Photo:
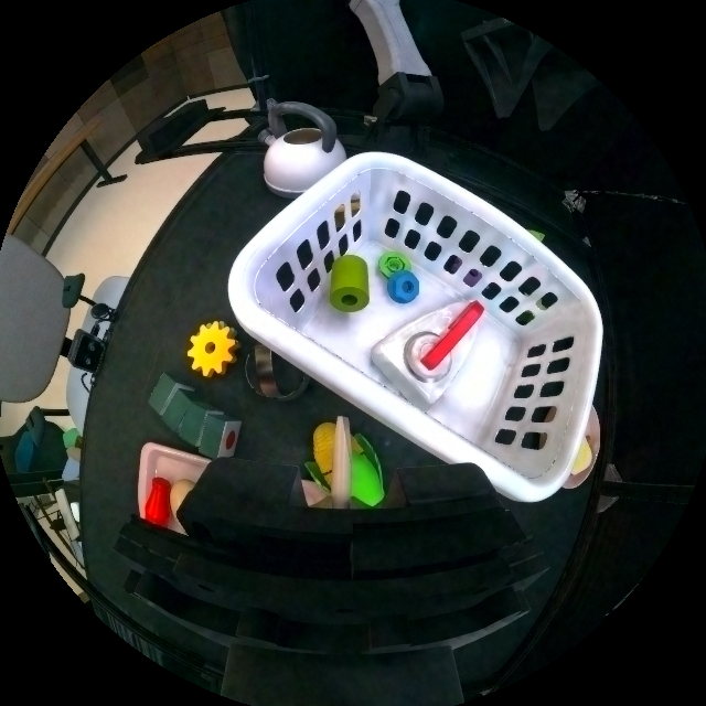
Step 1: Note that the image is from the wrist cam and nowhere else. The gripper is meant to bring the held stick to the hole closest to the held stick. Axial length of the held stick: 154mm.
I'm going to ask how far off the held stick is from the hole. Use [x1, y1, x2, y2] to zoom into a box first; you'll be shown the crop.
[190, 280, 470, 560]
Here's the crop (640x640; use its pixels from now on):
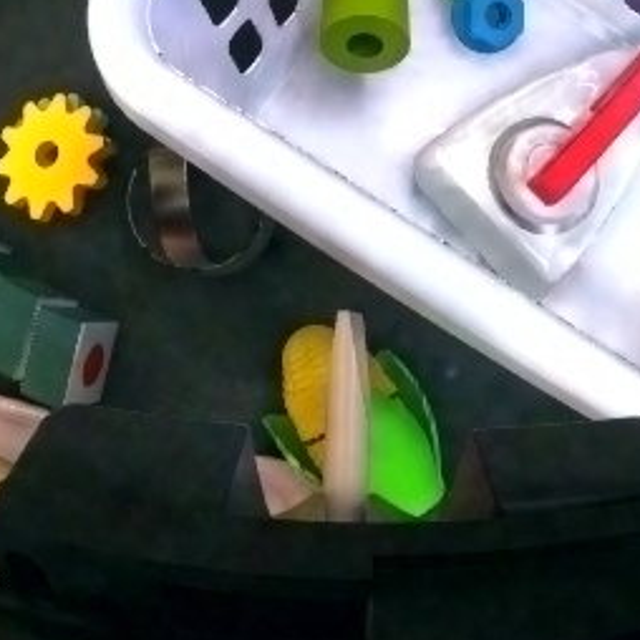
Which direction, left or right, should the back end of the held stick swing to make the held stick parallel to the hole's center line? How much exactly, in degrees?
1° right
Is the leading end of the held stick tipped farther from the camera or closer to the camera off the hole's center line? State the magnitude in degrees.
11° closer
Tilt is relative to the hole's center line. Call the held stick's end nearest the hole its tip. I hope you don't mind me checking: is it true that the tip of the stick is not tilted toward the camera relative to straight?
No
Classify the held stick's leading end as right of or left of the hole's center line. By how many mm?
3 mm left
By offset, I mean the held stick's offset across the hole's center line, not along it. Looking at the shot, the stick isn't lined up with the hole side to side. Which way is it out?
Left
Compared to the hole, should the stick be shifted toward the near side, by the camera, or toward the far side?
Toward the far side, 2 mm.
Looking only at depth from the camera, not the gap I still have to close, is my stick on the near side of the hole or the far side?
It's on the near side.
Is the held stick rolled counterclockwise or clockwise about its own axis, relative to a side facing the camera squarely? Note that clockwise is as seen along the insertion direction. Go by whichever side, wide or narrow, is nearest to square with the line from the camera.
Counterclockwise
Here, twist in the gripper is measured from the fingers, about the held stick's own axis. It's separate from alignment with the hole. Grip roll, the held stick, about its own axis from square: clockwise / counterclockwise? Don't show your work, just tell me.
Counterclockwise
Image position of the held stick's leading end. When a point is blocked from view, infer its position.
(350, 312)
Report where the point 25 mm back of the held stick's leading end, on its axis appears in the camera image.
(348, 402)
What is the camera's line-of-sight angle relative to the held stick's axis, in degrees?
86
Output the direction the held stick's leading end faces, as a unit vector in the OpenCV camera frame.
[0.02, -0.95, 0.31]
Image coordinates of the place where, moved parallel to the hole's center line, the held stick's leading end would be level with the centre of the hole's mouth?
(355, 41)
